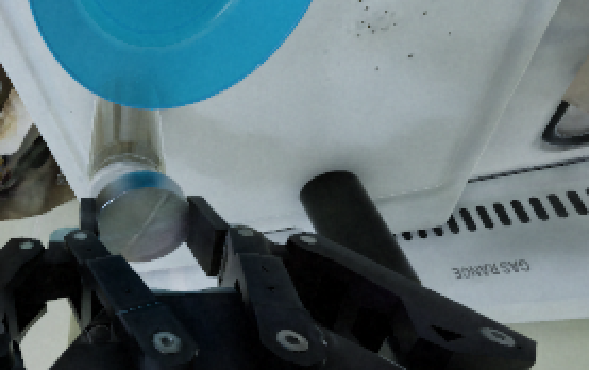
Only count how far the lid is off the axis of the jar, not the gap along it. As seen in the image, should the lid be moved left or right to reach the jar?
Left
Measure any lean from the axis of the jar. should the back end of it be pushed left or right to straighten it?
left
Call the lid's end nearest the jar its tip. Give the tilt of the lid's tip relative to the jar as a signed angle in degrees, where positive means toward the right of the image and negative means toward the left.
-7°
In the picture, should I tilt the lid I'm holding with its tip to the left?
No
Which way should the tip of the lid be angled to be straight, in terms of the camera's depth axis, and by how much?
Toward the camera, 9°
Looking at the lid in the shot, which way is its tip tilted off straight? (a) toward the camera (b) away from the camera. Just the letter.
b
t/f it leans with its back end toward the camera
true
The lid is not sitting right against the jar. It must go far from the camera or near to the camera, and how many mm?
Far from the camera, by 2.7 mm.
